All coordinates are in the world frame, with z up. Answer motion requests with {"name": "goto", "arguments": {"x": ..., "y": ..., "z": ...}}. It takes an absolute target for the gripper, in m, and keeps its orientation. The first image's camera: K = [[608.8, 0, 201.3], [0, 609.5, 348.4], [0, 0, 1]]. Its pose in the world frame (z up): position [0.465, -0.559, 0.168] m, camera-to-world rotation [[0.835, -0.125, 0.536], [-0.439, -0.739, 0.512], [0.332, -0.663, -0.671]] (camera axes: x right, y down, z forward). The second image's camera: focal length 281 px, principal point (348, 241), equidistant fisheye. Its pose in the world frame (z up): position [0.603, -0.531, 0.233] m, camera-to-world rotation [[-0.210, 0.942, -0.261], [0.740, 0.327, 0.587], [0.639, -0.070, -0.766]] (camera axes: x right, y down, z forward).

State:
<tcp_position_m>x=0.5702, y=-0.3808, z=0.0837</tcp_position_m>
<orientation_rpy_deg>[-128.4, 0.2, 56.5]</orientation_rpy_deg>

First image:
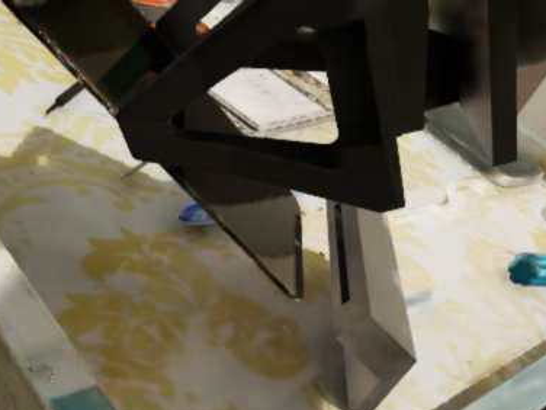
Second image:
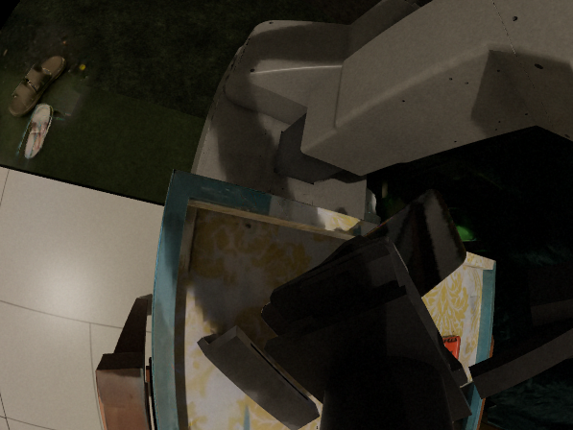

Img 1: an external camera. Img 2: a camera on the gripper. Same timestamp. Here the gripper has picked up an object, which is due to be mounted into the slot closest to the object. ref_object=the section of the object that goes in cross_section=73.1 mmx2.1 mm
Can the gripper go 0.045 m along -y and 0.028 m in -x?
{"name": "goto", "arguments": {"x": 0.5422, "y": -0.4258, "z": 0.0837}}
